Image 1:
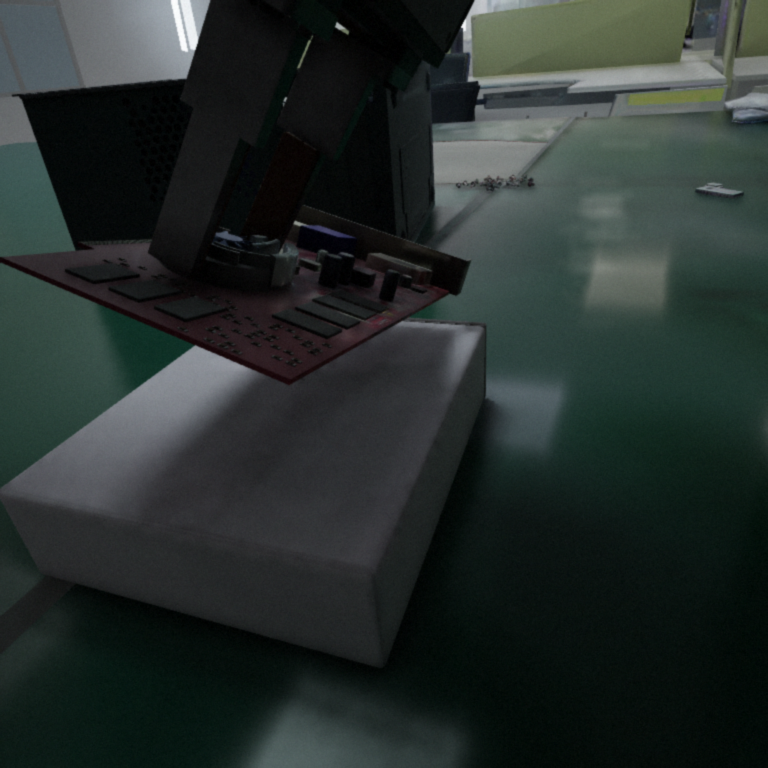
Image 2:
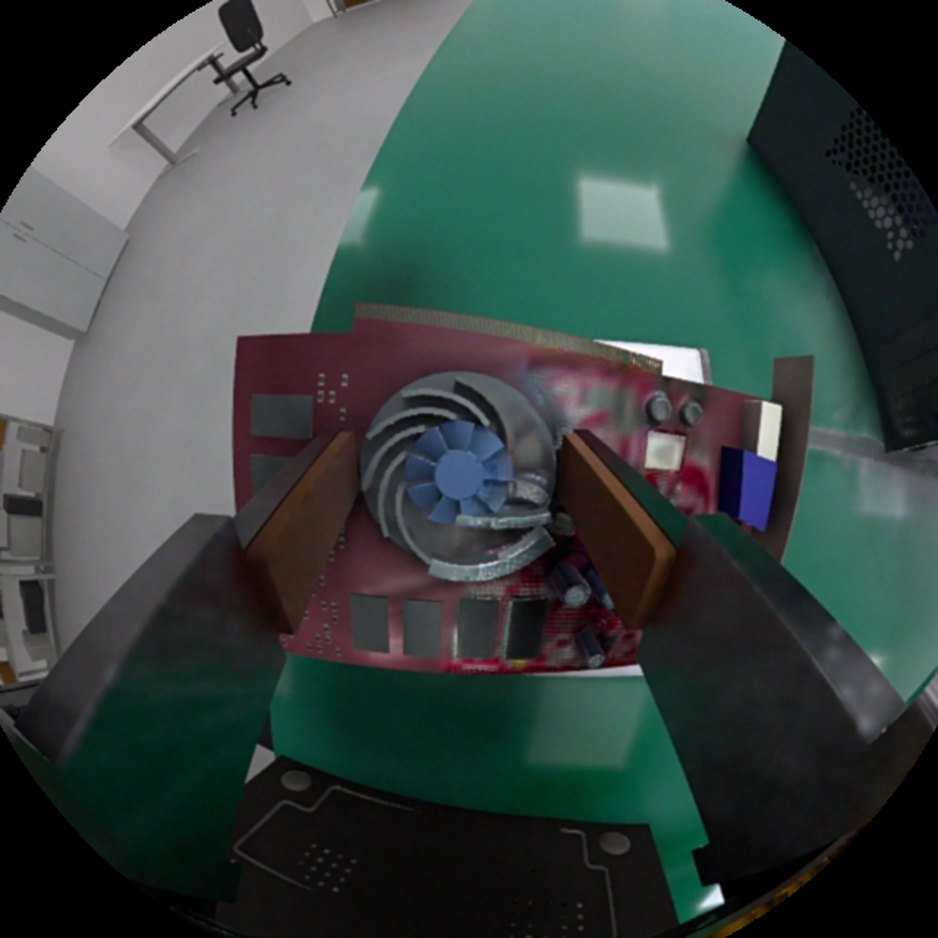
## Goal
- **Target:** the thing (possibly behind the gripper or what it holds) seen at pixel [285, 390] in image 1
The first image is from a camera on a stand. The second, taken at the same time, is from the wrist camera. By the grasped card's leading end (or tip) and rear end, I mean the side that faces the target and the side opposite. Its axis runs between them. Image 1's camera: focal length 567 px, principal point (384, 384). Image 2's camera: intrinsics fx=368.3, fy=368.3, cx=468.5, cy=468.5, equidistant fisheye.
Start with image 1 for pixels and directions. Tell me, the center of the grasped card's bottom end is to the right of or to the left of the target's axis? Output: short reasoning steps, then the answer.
Leading end at (285, 279), target at (285, 390)
Gap along the axis ≈ 49.0 mm
Pushed straight on, it lands at (303, 384)
Its miss has a component of 18.8 px right
Scale that way ≈ 2.29 px/mm
Offset = 18.8 / 2.29 = 8.2 mm
So: right
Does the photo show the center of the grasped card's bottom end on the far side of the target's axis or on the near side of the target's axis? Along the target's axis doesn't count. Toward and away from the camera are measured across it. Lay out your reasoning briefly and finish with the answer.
Leading end at (285, 279), target at (285, 390)
Gap along the axis ≈ 49.0 mm
Pushed straight on, it lands at (303, 384)
Its miss has a component of 2.1 px to the far side
Scale that way ≈ 1.09 px/mm
Offset = 2.1 / 1.09 = 1.9 mm
So: far side
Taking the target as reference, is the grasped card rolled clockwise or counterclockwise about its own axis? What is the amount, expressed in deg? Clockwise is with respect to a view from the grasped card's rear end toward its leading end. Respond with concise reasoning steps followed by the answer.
Across its leading end, its midline runs from (169, 236) to (413, 326)
Matched to the target, that would run from (167, 237) to (414, 326)
So it's rolled about 1° clockwise
So: clockwise, 1 deg
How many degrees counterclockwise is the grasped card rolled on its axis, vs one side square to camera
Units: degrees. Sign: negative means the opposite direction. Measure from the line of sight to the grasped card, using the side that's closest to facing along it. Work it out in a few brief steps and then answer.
Across its leading end, its midline runs from (169, 236) to (413, 326)
Square to the camera, that would run from (138, 244) to (417, 310)
So it's rolled about 26° clockwise
So: -26
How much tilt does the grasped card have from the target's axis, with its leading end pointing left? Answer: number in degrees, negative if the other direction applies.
21
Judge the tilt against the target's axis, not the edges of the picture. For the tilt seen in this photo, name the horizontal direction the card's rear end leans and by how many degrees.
Right, 21°
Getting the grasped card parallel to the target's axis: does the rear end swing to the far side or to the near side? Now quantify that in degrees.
near side, 2 deg
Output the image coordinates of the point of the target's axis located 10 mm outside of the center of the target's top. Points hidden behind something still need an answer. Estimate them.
(281, 370)
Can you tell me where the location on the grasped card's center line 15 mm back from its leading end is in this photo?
(292, 242)
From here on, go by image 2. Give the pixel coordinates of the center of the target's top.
(522, 504)
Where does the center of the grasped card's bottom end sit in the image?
(539, 522)
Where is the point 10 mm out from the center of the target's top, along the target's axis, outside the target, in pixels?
(521, 503)
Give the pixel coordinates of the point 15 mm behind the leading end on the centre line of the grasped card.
(554, 543)
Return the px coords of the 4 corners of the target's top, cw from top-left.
(349, 343), (708, 348), (700, 673), (326, 644)
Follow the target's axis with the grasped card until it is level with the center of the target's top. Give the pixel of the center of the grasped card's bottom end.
(536, 519)
